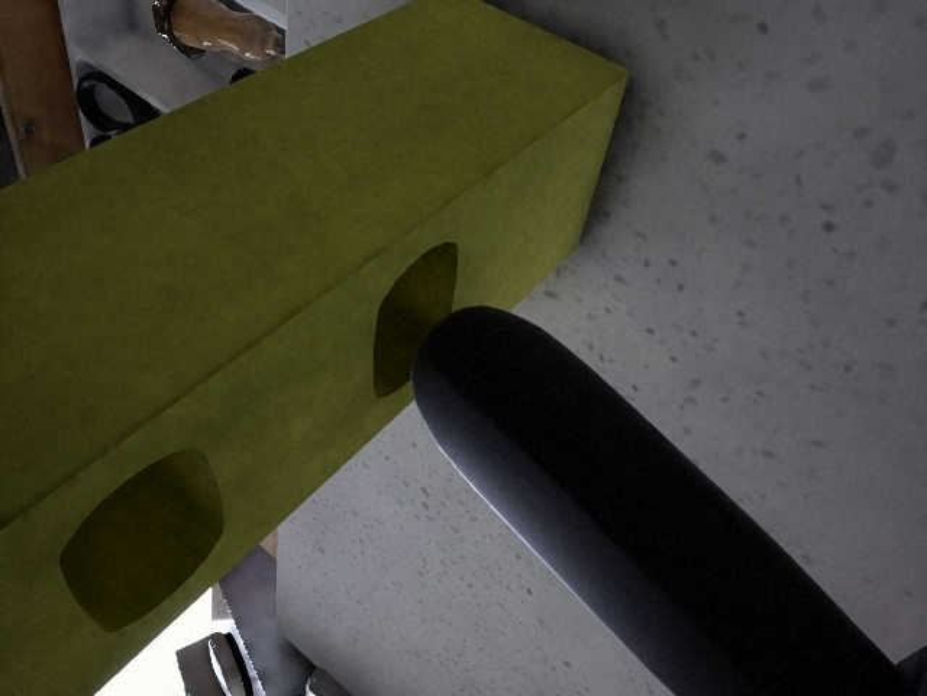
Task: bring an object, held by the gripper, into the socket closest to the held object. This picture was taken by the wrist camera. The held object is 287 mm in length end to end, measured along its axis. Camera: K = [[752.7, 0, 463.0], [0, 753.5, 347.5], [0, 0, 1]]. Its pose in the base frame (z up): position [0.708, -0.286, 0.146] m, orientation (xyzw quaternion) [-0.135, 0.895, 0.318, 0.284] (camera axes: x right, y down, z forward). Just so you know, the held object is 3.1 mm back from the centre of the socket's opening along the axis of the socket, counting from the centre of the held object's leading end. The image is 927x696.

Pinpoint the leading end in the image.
(431, 332)
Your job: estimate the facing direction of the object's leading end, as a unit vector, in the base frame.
[0.96, -0.25, -0.13]
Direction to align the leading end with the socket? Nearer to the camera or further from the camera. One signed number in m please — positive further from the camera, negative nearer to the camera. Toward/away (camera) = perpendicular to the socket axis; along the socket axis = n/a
-0.0007
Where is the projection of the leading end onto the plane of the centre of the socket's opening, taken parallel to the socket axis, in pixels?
(417, 323)
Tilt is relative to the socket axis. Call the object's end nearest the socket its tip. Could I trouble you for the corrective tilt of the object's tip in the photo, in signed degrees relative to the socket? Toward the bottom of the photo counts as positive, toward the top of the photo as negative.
+10.2°
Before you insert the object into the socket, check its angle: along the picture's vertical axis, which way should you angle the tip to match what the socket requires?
Down
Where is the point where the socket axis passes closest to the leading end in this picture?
(429, 332)
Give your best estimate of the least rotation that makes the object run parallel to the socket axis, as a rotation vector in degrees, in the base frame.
[-1, -8, 7]
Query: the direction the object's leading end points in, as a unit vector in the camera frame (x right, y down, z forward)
[-0.68, -0.66, 0.33]
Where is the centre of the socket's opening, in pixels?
(416, 323)
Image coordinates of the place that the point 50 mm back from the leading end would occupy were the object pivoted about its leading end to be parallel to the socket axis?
(689, 504)
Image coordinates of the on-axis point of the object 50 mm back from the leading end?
(652, 550)
